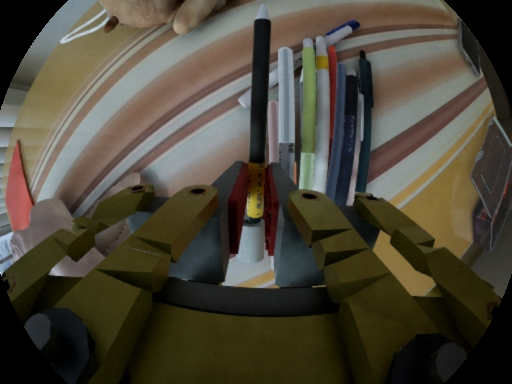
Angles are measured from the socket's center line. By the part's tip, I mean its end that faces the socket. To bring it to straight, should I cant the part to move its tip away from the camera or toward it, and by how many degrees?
Tip toward the camera, 16°
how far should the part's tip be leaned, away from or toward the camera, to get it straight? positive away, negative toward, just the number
-16°
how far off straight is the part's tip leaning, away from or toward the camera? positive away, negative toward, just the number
+16°
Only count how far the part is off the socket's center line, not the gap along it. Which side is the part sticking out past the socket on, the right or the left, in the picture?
right
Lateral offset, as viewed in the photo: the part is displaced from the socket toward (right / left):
Right
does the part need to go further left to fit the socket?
yes
